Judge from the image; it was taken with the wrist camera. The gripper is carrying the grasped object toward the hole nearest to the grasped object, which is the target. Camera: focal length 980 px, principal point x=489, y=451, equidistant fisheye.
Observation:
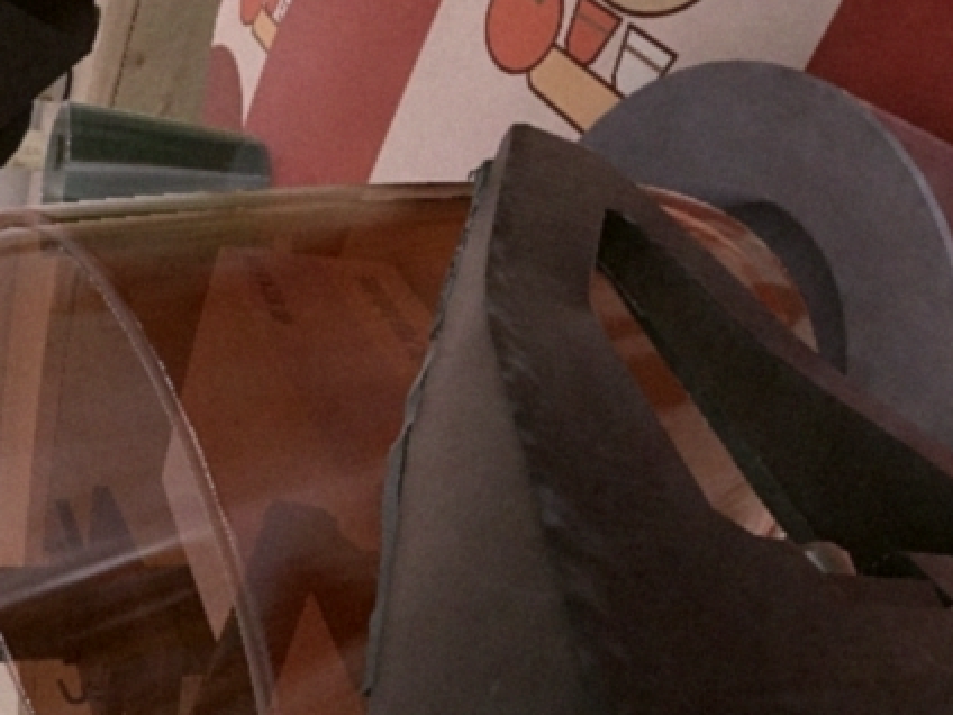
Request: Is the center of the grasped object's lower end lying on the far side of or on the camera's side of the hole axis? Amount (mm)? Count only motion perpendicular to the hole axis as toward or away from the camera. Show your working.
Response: Leading end at x=632, y=391, hole at x=675, y=380
Gap along the axis ≈ 12.9 mm
Pushed straight in, it lands at x=690, y=395
Its miss has a component of 15.8 px towards the camera
Scale that way ≈ 4.47 px/mm
Offset = 15.8 / 4.47 = 3.5 mm
Answer: camera's side, 3.5 mm
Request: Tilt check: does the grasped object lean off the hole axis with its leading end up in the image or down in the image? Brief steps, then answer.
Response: Leading end at x=632, y=391
50 mm back along its center line: x=381, y=475
If it were straight, that would be at x=330, y=373
The difference has a component of 95.3 px down in the image
At about 8.48 px/mm, that's 95.3 / 8.48 = 11.2 mm
Its rear end leans asin(11.2 / 50) = 13° that way, so its leading end points up in the image
Answer: up
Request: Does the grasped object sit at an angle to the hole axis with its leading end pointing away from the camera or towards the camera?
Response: away
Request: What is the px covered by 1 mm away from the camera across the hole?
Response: 4.4
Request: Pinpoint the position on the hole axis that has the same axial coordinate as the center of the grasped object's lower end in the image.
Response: x=617, y=375
